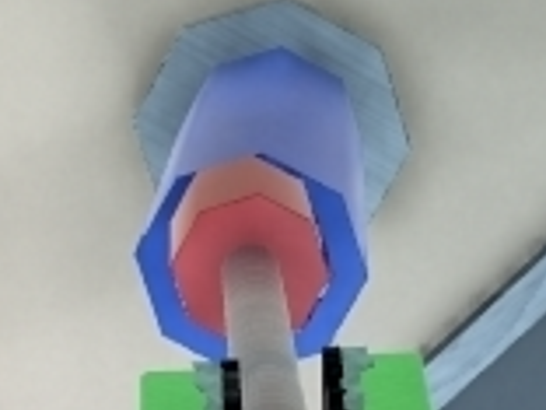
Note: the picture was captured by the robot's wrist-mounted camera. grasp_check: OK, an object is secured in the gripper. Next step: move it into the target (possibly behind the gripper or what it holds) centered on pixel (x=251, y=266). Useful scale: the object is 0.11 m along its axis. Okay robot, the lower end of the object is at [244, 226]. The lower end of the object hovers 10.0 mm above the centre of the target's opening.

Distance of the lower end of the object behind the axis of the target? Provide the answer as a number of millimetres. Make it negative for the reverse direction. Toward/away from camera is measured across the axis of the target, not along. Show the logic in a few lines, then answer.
Leading end at [244, 226], target at [251, 266]
Gap along the axis ≈ 10.0 mm
Pushed straight in, it lands at [248, 206]
Its miss has a component of 59.0 px toward the viewer
Scale that way ≈ 7.0 px/mm
Offset = 59.0 / 7.0 = 8.4 mm
Answer: -8.4

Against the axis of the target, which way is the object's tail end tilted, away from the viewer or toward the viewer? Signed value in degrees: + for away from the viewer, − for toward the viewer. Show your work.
Leading end at [244, 226]
50 mm back along its center line: [261, 349]
If it were straight, that would be at [220, 357]
The difference has a component of 14.4 px toward the viewer
At about 8.95 px/mm, that's 14.4 / 8.95 = 1.6 mm
Its tail end leans asin(1.6 / 50) = 2° that way, so its leading end points away from the viewer
Answer: -2

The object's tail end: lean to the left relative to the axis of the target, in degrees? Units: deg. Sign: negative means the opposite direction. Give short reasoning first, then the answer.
Leading end at [244, 226]
50 mm back along its center line: [261, 349]
If it were straight, that would be at [220, 357]
The difference has a component of 38.7 px to the right
At about 9.47 px/mm, that's 38.7 / 9.47 = 4.1 mm
Its tail end leans asin(4.1 / 50) = 5° that way, so its leading end points to the left
Answer: -5

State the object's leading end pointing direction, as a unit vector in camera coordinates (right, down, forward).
[-0.08, -0.22, 0.97]

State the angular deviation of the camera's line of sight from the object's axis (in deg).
15
